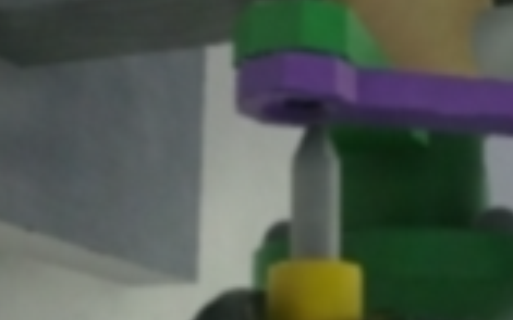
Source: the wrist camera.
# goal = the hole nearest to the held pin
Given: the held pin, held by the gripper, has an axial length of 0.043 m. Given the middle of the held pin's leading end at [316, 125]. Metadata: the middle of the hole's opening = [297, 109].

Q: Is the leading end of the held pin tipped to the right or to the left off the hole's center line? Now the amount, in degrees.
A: 0°

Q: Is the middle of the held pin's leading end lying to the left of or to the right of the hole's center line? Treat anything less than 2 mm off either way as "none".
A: right

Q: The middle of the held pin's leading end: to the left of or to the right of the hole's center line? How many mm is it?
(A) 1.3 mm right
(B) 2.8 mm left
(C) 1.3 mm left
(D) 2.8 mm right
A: D

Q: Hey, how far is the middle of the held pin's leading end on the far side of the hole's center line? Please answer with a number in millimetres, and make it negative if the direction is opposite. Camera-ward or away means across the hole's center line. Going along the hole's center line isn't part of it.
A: 0.5

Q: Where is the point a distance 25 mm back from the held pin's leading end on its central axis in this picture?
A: [314, 290]

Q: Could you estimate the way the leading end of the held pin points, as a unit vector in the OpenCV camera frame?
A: [0.00, -0.96, 0.29]

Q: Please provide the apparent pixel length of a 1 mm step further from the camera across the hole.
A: 2.0

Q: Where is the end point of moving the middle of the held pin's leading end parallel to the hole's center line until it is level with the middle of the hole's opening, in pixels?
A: [316, 111]
